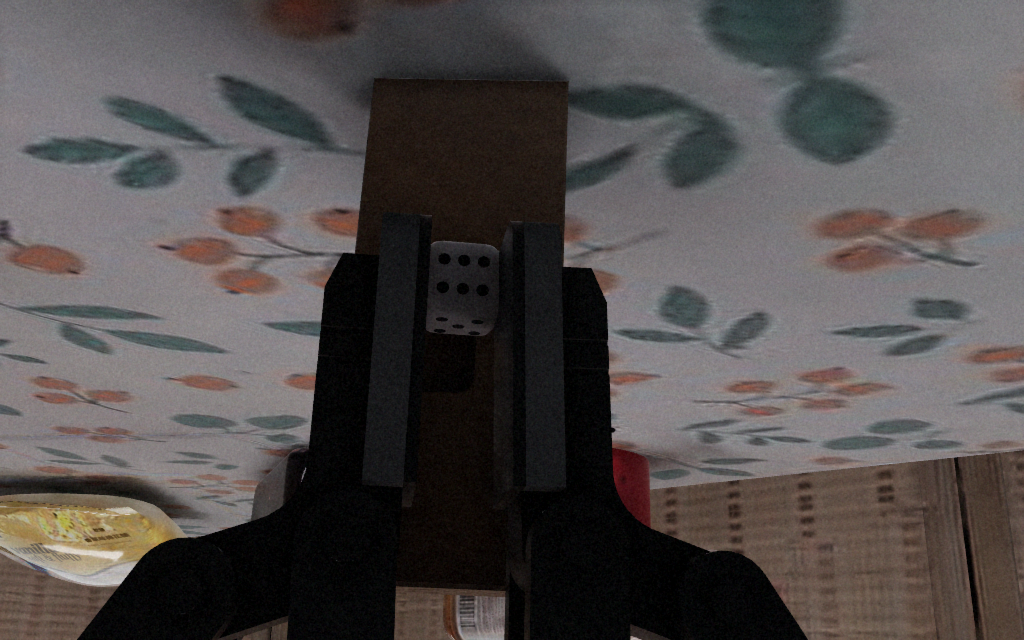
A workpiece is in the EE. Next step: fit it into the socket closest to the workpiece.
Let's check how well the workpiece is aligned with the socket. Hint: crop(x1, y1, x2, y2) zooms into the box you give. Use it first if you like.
crop(340, 230, 580, 470)
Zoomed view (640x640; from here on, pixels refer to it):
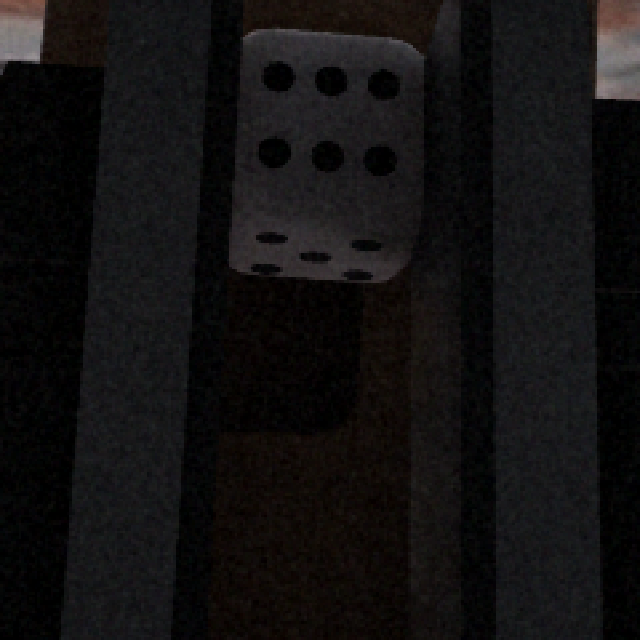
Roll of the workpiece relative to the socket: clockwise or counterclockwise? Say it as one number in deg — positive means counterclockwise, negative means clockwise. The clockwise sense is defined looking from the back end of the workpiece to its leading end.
0.8
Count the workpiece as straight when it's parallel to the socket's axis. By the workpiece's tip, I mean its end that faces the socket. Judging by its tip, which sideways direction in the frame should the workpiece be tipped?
Right
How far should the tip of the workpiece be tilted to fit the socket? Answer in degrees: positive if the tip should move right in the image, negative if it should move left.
+9.0°
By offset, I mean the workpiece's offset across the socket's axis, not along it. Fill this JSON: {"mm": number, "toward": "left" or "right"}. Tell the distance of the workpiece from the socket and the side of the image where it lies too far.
{"mm": 5.9, "toward": "right"}
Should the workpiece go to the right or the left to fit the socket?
It should go to the left.
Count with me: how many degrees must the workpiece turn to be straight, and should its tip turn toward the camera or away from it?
3.3 degrees, toward the camera.
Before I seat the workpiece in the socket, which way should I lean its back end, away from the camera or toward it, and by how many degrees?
Away from the camera, by 3.3 degrees.
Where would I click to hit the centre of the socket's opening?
(258, 332)
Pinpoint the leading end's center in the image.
(312, 194)
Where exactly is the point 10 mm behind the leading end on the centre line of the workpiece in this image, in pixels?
(326, 133)
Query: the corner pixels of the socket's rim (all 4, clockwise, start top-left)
(164, 232), (366, 238), (354, 435), (147, 428)
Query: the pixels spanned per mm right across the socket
14.4
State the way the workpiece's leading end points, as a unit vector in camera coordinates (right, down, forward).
[-0.13, 0.33, 0.93]
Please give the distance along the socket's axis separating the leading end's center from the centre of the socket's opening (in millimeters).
25.3 mm
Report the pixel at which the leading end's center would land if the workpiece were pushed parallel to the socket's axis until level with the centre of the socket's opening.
(345, 324)
